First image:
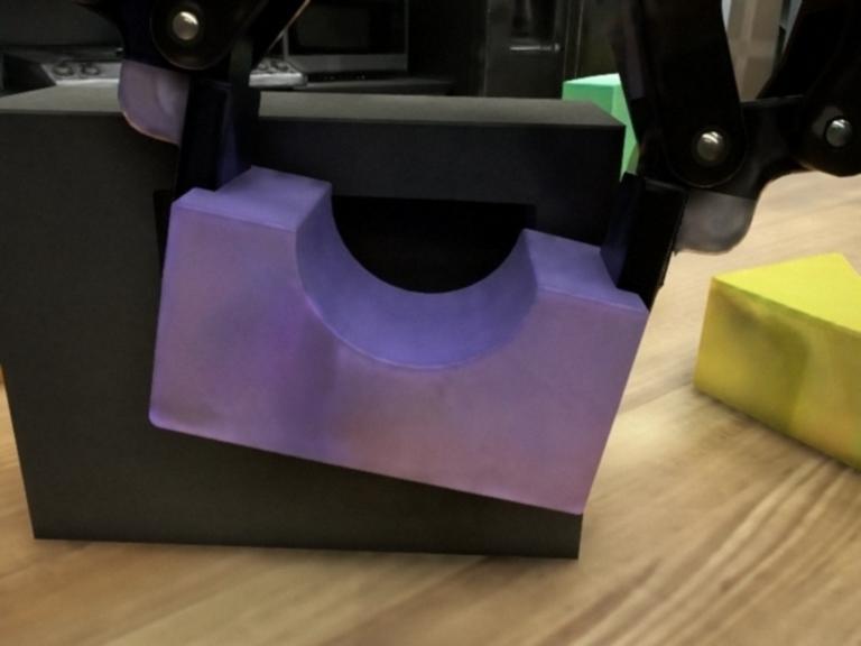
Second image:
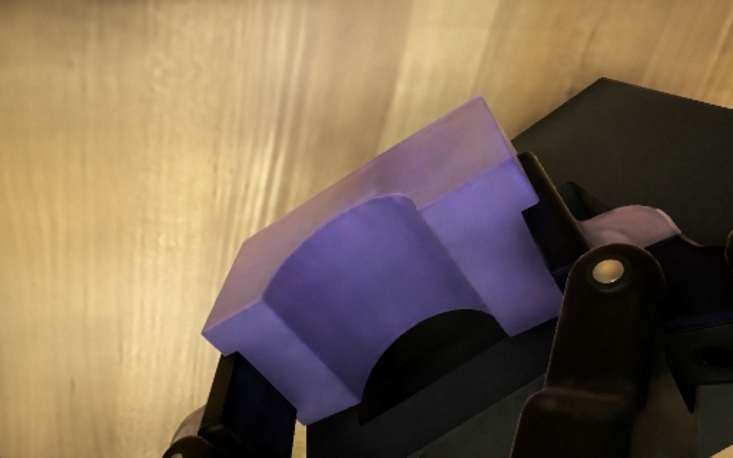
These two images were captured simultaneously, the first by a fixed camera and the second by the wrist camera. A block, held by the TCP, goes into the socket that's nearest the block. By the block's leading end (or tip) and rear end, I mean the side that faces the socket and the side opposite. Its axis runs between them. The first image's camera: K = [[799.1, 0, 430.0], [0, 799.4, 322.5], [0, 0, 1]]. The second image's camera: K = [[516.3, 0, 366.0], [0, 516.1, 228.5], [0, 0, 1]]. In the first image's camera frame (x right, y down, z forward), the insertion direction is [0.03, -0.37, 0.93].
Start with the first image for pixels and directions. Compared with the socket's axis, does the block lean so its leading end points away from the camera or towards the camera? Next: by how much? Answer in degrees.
away, 1 deg
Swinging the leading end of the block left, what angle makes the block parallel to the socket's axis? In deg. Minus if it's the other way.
1
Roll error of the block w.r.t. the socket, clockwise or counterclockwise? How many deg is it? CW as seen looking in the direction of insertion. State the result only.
clockwise, 11 deg
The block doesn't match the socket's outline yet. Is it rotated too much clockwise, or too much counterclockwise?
It's rotated too much clockwise.
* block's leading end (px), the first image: (402, 295)
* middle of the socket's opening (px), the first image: (344, 290)
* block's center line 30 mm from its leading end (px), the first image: (389, 352)
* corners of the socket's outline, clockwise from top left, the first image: (150, 188), (537, 200), (524, 385), (170, 373)
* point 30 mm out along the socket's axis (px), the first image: (322, 348)
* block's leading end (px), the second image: (430, 314)
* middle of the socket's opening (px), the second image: (474, 293)
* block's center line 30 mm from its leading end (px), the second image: (363, 229)
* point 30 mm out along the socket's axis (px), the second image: (409, 205)
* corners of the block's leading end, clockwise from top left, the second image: (321, 323), (549, 205), (601, 299), (302, 431)
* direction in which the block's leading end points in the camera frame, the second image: [0.57, 0.72, 0.40]
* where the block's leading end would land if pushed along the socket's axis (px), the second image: (434, 319)
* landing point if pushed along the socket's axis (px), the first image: (403, 292)
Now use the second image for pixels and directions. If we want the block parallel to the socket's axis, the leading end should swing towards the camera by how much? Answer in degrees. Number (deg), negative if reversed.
1
